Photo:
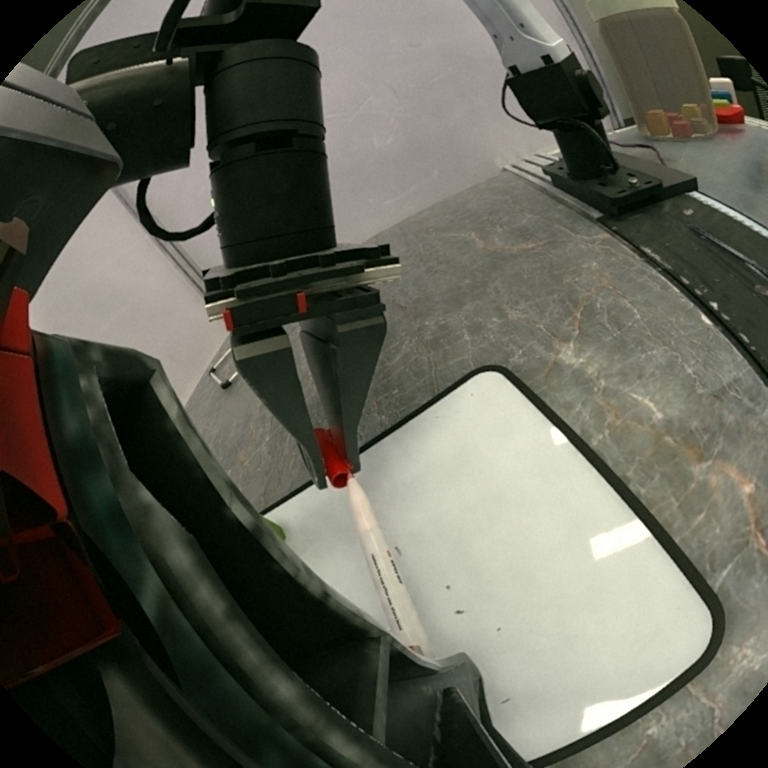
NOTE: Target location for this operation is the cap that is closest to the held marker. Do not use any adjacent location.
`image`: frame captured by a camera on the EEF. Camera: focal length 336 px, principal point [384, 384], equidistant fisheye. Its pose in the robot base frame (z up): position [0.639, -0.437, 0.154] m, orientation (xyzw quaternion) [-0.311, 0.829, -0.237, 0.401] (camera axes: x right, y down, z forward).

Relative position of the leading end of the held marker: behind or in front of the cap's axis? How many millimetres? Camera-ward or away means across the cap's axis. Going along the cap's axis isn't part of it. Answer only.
in front, 6.5 mm

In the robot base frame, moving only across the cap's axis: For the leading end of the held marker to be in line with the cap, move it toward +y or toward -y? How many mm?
+y, 6.3 mm

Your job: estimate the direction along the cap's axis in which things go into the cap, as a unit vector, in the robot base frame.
[0.99, -0.11, 0.02]

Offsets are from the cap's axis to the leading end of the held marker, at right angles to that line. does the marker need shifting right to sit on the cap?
no

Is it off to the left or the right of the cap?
right

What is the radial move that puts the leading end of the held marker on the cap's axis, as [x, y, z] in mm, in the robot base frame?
[0.8, 6.3, -4.8]

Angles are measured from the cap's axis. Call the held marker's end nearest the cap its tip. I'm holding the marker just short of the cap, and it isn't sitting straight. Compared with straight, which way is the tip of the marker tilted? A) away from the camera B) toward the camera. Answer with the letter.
B

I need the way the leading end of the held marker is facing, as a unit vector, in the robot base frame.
[0.96, -0.27, 0.07]

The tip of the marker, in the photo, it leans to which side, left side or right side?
right

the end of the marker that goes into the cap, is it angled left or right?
right

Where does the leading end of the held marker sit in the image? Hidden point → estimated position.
[349, 474]

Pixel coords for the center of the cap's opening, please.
[341, 480]

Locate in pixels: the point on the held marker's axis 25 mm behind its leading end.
[365, 519]

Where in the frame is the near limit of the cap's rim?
[338, 474]

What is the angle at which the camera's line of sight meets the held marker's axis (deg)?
50°

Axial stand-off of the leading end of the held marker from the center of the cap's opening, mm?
5.3 mm

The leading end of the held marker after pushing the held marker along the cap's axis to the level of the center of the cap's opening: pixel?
[345, 466]
